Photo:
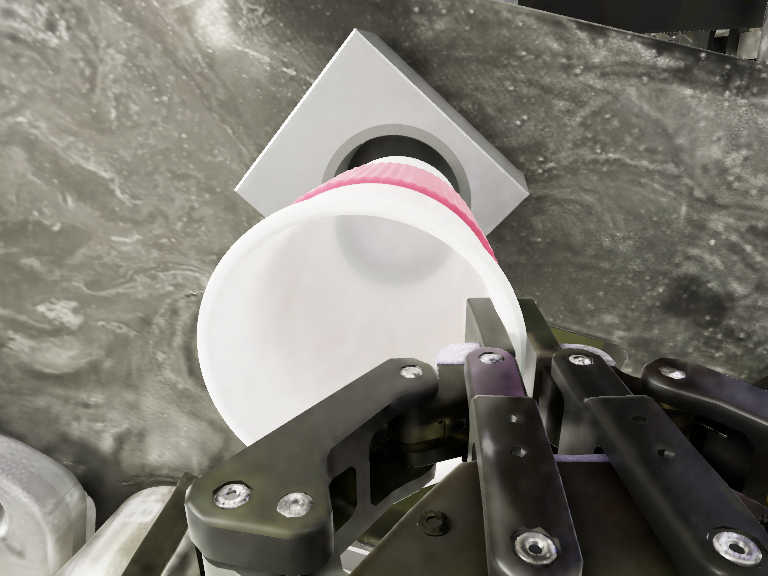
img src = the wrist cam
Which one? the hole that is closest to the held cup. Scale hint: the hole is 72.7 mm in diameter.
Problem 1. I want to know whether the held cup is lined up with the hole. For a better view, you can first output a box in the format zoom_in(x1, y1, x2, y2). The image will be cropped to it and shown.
zoom_in(180, 70, 530, 420)
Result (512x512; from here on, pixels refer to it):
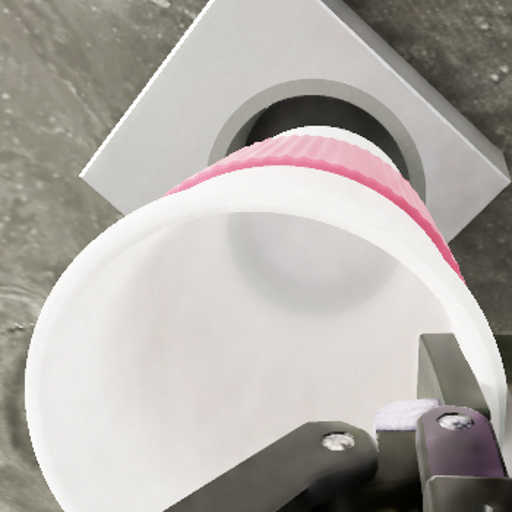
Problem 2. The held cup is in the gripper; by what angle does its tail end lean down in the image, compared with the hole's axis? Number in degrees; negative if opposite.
-1.1
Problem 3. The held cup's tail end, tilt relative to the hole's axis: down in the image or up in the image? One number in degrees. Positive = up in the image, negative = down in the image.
1.1
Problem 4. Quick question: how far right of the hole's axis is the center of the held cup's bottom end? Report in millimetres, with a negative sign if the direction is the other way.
4
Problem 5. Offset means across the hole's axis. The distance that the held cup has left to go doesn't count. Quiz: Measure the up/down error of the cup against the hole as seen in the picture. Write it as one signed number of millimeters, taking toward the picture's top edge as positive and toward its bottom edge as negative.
-7 mm
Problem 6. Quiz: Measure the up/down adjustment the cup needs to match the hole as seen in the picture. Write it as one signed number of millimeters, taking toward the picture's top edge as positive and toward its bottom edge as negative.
+7 mm
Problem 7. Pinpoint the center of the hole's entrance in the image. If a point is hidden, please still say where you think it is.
(313,194)
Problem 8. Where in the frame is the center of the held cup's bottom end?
(318,220)
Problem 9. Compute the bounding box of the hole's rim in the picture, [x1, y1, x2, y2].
[220, 95, 410, 285]
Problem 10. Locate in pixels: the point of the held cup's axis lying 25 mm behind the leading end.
(313,238)
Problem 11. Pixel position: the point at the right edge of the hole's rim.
(410,198)
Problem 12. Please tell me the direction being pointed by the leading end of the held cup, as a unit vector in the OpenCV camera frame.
[0.09, -0.35, 0.93]
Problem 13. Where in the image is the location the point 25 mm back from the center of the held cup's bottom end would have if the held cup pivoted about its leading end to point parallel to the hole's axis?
(307,239)
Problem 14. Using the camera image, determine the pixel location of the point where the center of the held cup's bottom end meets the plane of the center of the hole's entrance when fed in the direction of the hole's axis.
(323,212)
